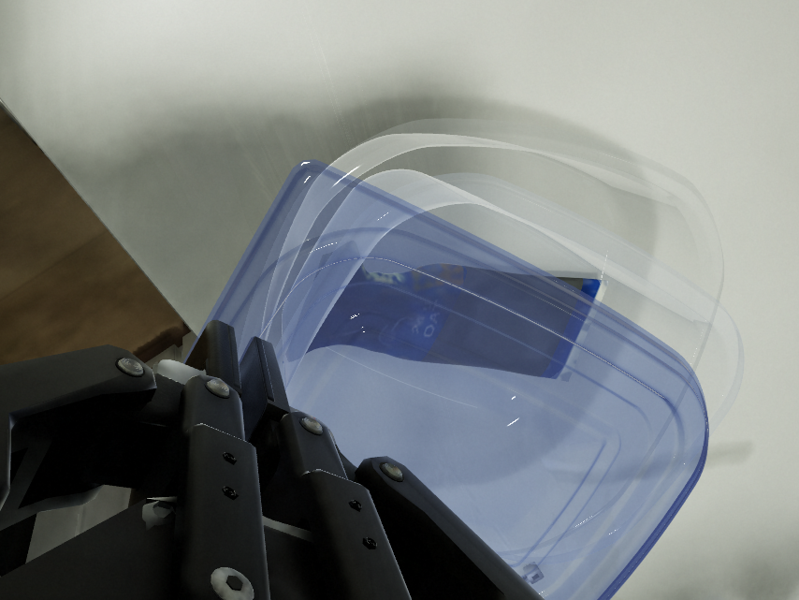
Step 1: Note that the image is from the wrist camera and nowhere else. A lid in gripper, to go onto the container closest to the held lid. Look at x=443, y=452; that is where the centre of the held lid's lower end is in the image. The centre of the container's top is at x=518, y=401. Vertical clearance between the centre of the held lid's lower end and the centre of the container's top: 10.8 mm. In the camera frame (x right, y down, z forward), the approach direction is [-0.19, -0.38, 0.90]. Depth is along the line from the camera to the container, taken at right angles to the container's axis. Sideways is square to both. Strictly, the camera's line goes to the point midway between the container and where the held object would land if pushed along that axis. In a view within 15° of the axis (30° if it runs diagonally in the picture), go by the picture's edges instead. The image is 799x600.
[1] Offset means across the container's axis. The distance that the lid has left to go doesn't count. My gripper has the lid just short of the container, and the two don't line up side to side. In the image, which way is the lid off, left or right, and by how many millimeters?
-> Left, 27.5 mm

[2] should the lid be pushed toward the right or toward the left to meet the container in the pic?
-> toward the right

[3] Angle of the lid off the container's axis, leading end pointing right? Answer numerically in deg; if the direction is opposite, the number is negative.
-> 1

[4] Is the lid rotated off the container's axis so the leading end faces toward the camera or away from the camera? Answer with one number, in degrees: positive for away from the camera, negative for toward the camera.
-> 6

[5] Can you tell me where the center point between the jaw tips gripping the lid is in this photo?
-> x=224, y=364

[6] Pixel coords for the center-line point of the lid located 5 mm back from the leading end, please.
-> x=448, y=462

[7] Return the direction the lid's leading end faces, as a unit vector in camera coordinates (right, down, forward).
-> [-0.13, -0.31, 0.94]

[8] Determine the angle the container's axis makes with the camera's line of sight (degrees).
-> 43°

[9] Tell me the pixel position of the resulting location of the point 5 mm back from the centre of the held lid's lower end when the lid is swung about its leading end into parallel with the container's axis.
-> x=449, y=463

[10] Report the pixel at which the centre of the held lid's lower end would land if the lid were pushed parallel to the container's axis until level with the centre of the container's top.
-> x=431, y=429
